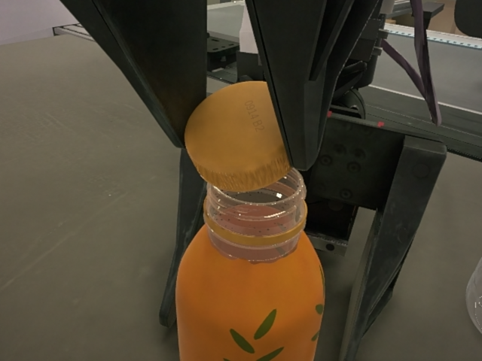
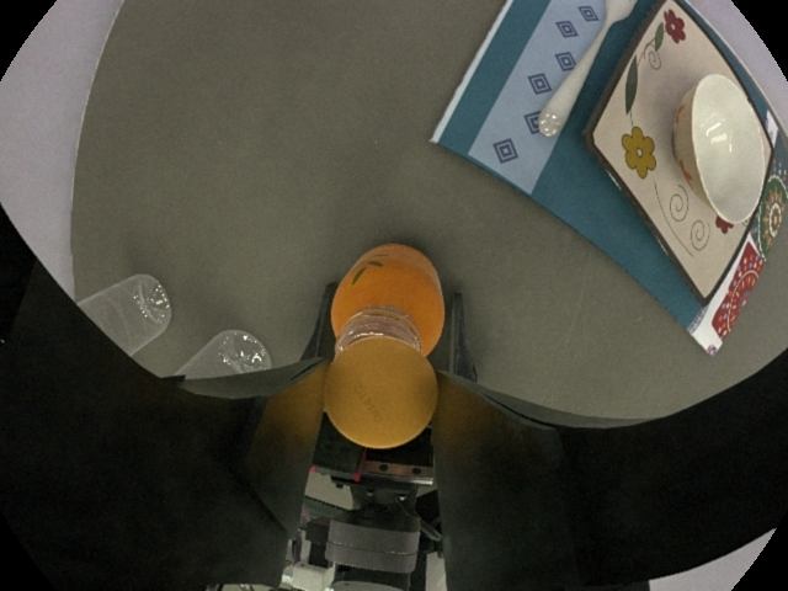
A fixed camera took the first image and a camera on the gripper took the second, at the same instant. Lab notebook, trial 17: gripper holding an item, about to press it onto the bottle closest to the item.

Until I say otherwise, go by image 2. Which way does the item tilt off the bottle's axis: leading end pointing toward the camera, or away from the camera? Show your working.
Leading end at (379, 388)
10 mm back along its center line: (380, 394)
If it were straight, that would be at (376, 406)
The difference has a component of 10.0 px toward the camera
At about 2.16 px/mm, that's 10.0 / 2.16 = 4.6 mm
Its back end leans asin(4.6 / 10) = 27° that way, so its leading end points away from the camera
Final answer: away

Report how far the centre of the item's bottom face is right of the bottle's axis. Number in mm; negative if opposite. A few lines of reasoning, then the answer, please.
Leading end at (379, 388), bottle at (374, 368)
Gap along the axis ≈ 13.5 mm
Pushed straight on, it lands at (383, 369)
Its miss has a component of 9.0 px right
Scale that way ≈ 2.42 px/mm
Offset = 9.0 / 2.42 = 3.7 mm
Final answer: 3.7

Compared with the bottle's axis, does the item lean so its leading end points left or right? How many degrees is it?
3° left
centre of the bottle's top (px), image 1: (256, 178)
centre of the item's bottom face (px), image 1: (248, 144)
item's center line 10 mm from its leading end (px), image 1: (241, 125)
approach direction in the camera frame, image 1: [-0.03, 0.85, 0.53]
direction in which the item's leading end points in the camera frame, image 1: [0.26, 0.56, 0.79]
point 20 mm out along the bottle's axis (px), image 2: (367, 399)
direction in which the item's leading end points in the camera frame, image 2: [-0.08, 0.10, 0.99]
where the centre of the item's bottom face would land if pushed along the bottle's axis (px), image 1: (246, 176)

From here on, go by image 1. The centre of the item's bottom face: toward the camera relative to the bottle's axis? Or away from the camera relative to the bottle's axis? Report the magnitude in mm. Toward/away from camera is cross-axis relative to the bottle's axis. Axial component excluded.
0.9 mm away

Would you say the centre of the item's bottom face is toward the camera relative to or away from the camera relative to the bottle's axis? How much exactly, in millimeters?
0.9 mm away
